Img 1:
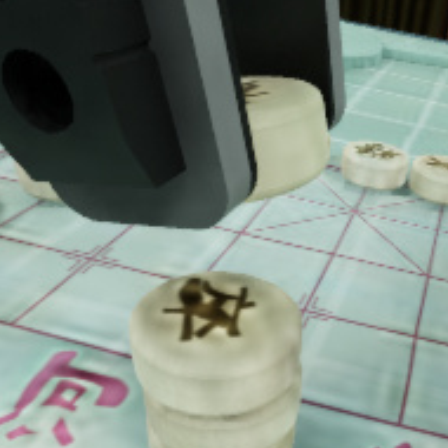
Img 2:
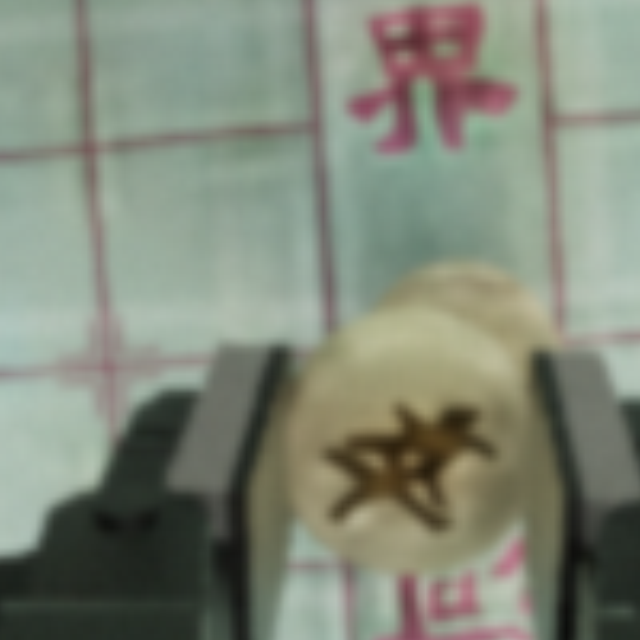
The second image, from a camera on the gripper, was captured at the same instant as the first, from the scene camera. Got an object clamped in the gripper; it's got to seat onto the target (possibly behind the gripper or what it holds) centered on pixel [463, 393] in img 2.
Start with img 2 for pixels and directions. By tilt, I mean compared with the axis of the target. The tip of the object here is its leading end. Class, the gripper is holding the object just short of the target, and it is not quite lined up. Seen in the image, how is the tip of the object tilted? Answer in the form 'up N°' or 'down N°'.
up 11.6°
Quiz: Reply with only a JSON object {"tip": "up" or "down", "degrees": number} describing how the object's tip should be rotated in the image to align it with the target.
{"tip": "down", "degrees": 11.6}
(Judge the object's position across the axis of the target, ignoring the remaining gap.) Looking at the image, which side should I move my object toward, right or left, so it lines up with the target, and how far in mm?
Right, 5.8 mm
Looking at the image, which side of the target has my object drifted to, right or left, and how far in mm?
Left, 5.8 mm
